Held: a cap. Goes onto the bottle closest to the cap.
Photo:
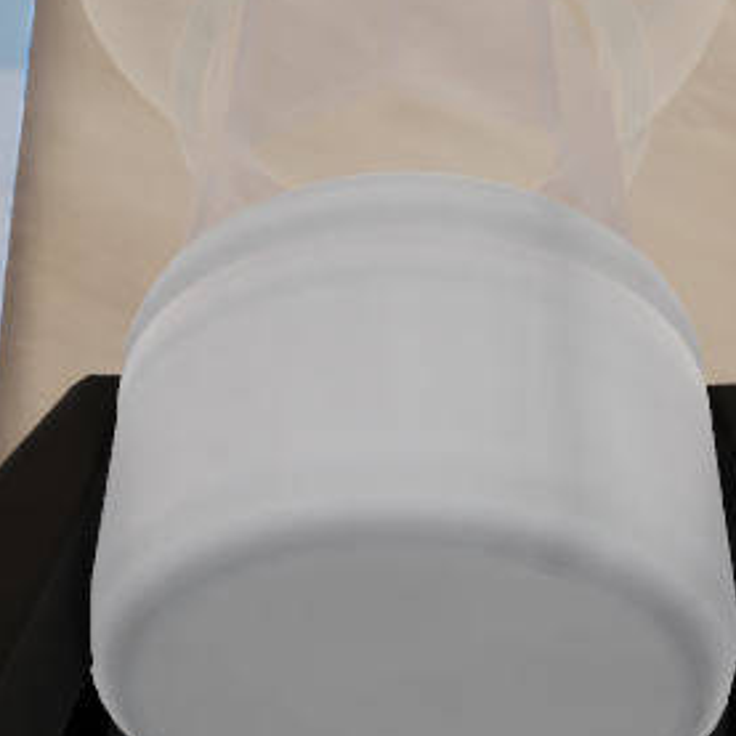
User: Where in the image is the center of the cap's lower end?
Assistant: (412, 342)
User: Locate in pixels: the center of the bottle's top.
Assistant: (404, 257)
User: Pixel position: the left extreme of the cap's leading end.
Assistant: (142, 338)
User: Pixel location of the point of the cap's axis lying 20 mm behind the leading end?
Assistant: (409, 669)
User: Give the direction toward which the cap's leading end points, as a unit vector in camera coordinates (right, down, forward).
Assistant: [0.04, -0.63, 0.78]
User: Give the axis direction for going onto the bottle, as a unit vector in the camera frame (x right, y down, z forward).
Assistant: [0.03, -0.47, 0.88]
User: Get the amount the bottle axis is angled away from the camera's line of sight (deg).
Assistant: 39°
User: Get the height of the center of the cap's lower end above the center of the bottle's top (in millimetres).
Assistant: 5.4 mm
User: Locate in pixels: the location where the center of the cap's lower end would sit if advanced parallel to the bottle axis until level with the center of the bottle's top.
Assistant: (412, 281)
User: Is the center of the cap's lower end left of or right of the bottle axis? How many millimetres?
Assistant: Right, 0.5 mm
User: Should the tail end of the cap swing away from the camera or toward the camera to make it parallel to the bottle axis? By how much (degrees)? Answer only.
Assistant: Toward, 11°
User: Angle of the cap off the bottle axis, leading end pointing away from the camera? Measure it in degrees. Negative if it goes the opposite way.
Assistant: -11
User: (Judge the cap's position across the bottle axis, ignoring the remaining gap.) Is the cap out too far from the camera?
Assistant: Yes
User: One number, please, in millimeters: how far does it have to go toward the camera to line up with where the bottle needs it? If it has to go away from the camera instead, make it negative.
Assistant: +1.9 mm
